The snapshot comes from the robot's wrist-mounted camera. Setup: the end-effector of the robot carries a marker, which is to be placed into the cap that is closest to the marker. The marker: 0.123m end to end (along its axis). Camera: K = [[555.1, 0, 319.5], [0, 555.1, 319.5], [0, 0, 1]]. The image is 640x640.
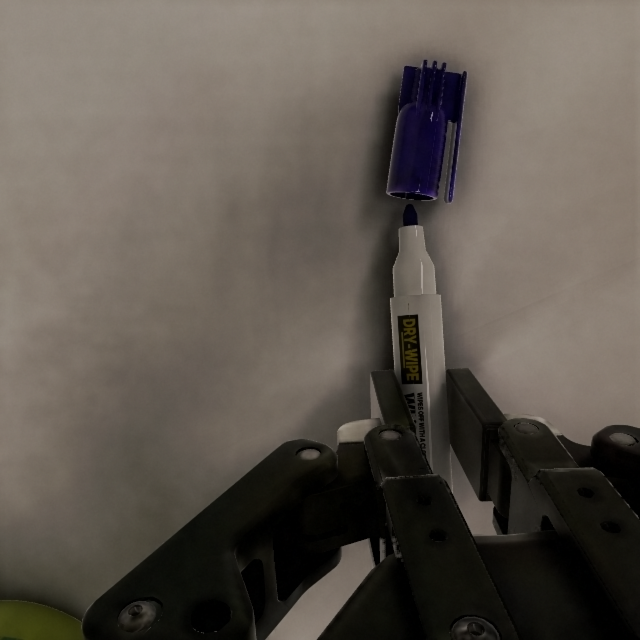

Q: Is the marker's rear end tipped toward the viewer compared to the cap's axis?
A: yes
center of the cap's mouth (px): (411, 196)
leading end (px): (409, 203)
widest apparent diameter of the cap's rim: 44 px
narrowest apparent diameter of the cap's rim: 7 px
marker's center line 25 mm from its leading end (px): (414, 285)
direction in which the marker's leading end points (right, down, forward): [-0.05, -1.00, 0.05]
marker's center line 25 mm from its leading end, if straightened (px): (397, 285)
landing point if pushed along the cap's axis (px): (410, 195)
